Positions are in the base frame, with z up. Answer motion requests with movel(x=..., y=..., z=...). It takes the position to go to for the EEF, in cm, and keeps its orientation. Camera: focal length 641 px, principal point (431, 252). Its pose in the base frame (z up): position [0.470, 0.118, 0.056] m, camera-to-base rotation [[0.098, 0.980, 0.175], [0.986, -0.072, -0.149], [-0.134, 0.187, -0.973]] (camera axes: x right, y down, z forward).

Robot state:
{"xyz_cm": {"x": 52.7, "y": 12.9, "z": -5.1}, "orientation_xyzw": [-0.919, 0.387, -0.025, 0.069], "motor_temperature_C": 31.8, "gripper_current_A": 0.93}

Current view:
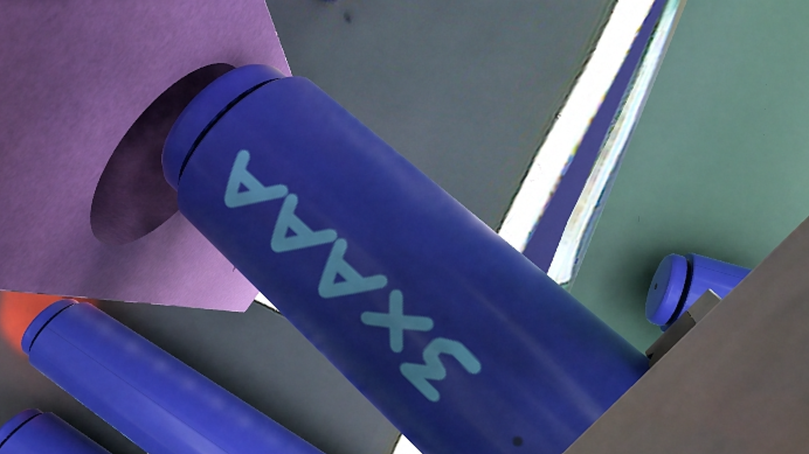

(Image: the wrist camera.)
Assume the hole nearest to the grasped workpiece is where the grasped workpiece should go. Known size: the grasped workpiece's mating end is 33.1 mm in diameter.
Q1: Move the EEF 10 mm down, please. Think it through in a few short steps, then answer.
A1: Now at {"x": 52.7, "y": 12.9, "z": -5.1}
Move by {"x": 0.0, "y": 0.0, "z": -1.0}
x: 52.7 + 0.0 = 52.7
y: 12.9 + 0.0 = 12.9
z: -5.1 - 1.0 = -6.1
Final answer: movel(x=52.7, y=12.9, z=-6.1)

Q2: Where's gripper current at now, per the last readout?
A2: 0.93 A
